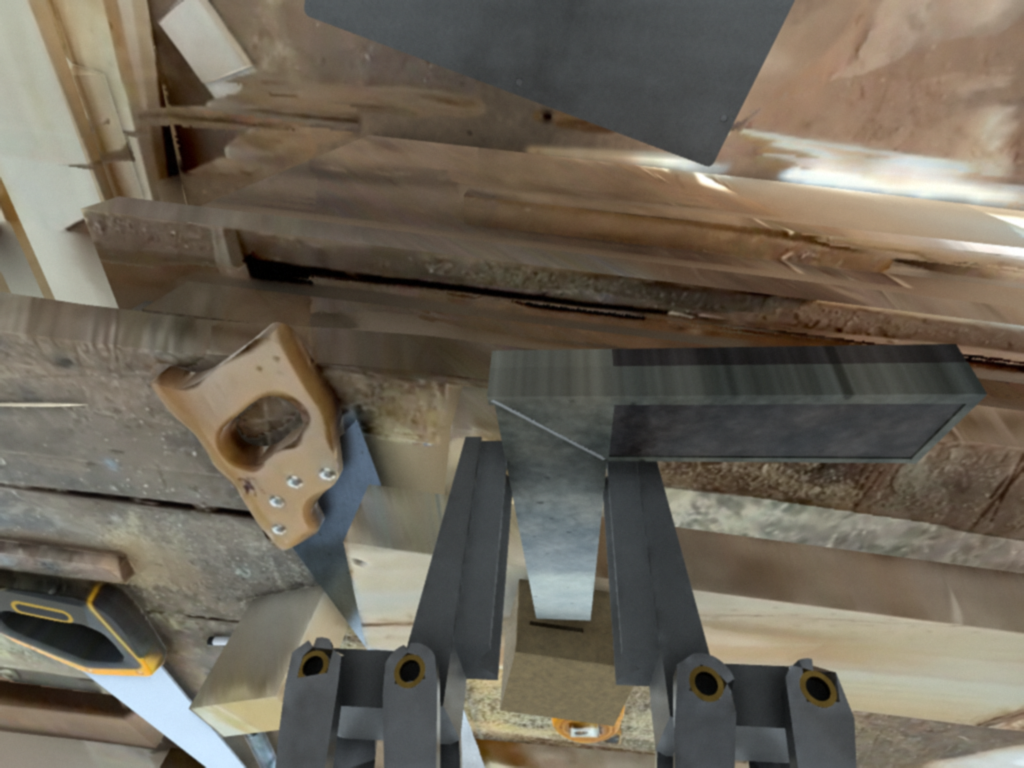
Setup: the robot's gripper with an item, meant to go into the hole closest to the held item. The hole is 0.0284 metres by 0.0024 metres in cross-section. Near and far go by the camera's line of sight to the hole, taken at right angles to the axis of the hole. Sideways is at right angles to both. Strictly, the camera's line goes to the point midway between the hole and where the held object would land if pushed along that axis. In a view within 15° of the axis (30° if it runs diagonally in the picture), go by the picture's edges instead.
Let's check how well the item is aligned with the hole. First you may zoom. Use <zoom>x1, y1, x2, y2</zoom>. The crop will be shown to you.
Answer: <zoom>460, 450, 700, 690</zoom>
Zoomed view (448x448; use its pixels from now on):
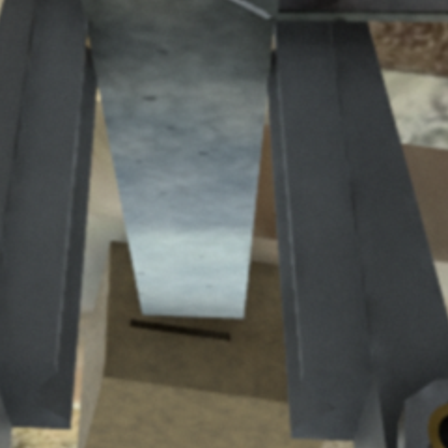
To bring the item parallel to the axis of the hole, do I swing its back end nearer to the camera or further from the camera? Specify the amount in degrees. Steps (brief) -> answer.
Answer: Leading end at (192, 313)
50 mm back along its center line: (190, 256)
If it were straight, that would be at (232, 191)
The difference has a component of 64.2 px nearer to the camera
At about 3.25 px/mm, that's 64.2 / 3.25 = 19.8 mm
Its back end leans asin(19.8 / 50) = 23° that way, so its leading end points further from the camera
=> further, 23°
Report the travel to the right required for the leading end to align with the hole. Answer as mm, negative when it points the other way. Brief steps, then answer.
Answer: Leading end at (192, 313), hole at (180, 330)
Gap along the axis ≈ 8.5 mm
Pushed straight in, it lands at (186, 331)
Its miss has a component of 6.8 px to the right
Scale that way ≈ 3.68 px/mm
Offset = 6.8 / 3.68 = 1.8 mm
=> -1.8
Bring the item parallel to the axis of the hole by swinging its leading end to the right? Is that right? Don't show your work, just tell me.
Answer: no
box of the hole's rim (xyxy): [129, 319, 230, 341]
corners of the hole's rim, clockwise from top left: (130, 319), (229, 333), (230, 341), (129, 326)
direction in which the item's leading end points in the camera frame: [0.09, 0.61, 0.79]
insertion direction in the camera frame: [-0.15, 0.84, 0.53]
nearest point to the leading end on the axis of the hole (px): (186, 311)
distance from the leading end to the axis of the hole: 1.9 mm
